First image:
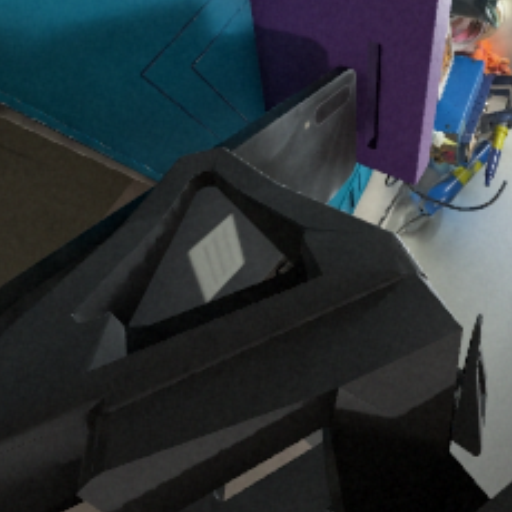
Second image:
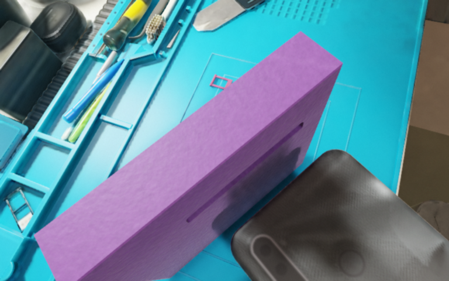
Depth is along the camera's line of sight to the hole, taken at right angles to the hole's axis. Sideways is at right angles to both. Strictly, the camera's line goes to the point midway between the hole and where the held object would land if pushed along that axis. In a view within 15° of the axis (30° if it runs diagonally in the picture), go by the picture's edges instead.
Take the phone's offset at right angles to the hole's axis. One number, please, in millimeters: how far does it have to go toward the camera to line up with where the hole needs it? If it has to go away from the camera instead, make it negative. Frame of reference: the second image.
+6.0 mm

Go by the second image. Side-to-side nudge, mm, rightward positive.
-5.3 mm
